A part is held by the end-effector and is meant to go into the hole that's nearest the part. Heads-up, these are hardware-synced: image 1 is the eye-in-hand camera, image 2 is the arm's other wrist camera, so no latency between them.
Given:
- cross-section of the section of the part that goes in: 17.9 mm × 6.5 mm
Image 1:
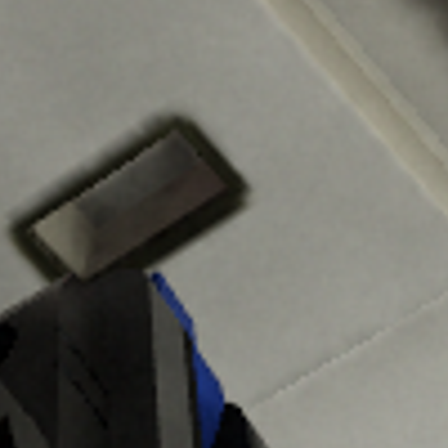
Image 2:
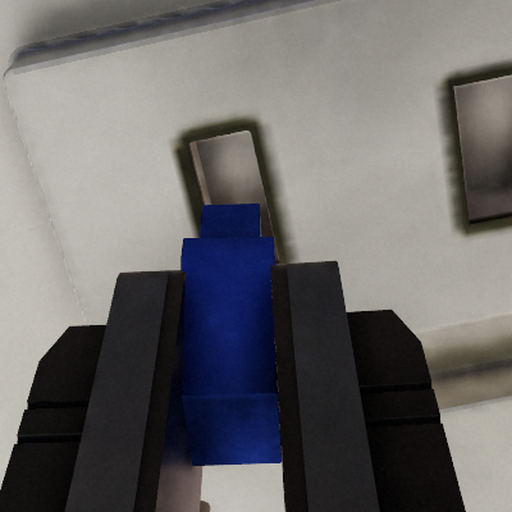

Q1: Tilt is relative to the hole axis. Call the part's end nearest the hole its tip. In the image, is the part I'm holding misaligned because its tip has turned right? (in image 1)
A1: No
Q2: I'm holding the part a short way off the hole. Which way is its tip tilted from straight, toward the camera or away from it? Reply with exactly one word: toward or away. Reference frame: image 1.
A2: away
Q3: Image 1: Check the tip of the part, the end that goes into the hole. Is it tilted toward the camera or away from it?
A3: Away from it
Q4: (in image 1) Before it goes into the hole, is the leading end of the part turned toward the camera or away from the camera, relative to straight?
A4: away
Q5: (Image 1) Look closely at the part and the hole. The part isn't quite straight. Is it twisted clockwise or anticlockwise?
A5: clockwise
